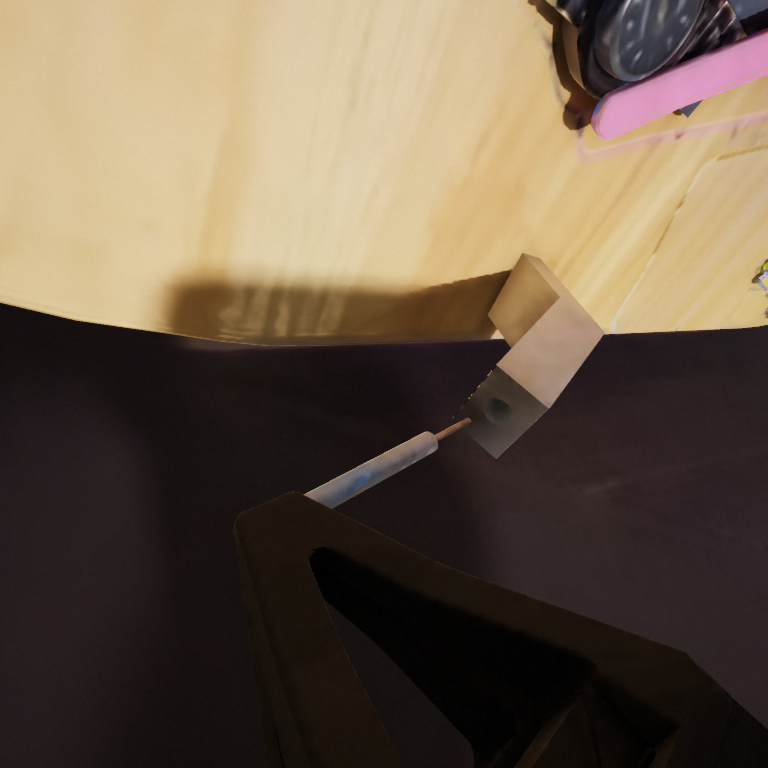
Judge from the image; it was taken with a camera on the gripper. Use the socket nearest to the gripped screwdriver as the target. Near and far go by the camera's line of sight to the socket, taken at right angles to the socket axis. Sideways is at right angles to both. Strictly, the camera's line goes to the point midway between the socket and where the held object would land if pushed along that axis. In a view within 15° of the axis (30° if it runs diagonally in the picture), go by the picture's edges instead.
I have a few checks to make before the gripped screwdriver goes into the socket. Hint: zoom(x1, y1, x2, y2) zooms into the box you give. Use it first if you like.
zoom(390, 350, 580, 540)
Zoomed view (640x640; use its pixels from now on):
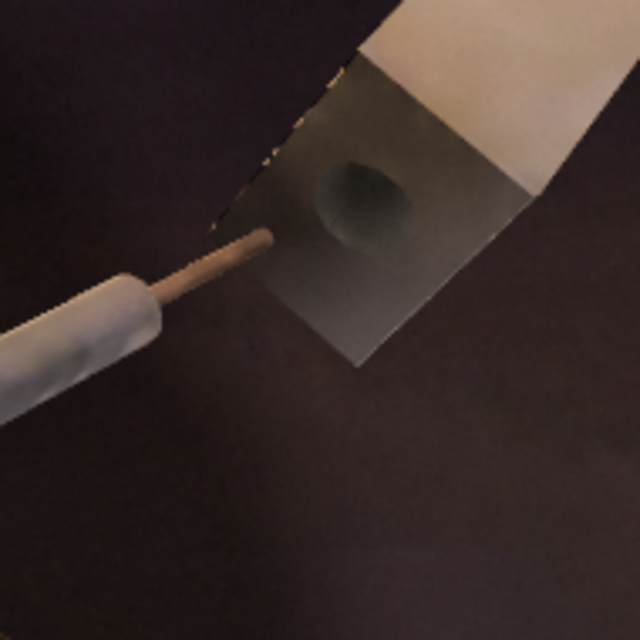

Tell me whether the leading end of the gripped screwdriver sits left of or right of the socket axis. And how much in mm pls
Left, 4.1 mm

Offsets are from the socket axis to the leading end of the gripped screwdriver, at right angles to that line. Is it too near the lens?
No

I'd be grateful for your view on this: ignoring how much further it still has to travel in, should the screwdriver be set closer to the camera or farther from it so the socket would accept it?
closer

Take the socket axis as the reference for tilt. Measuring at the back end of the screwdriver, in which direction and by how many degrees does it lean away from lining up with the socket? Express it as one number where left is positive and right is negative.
+15°

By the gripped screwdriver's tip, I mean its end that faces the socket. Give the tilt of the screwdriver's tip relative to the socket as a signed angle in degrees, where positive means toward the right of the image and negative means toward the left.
+15°

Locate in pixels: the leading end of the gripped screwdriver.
x=265, y=237

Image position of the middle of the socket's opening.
x=363, y=209

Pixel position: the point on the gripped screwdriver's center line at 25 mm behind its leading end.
x=28, y=364

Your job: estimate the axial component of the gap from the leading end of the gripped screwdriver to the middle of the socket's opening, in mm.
1.4 mm

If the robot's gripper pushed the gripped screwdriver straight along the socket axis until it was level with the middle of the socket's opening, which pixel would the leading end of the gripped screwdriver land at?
x=274, y=227

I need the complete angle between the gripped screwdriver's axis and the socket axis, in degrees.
15°
